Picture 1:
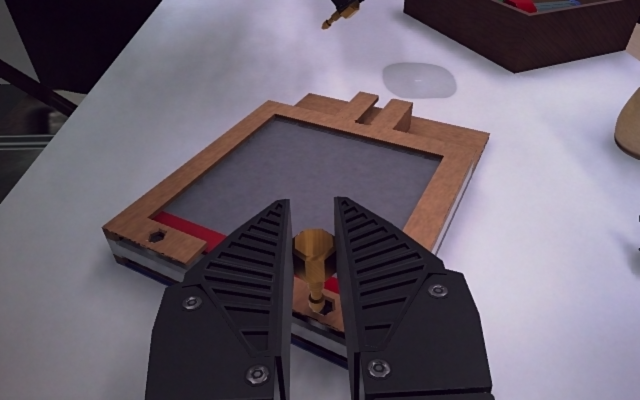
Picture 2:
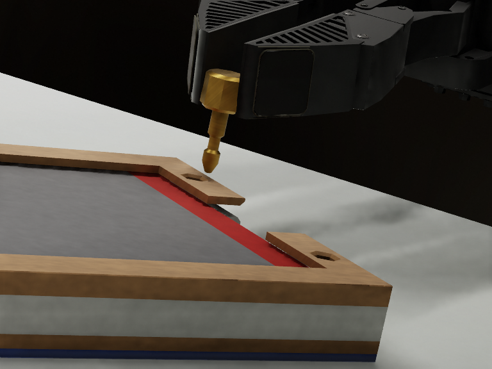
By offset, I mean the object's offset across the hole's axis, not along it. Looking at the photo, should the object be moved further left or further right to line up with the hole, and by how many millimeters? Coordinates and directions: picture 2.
Further left, 4.3 mm
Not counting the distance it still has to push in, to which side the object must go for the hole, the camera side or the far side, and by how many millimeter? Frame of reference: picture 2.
To the camera side, 2.2 mm.
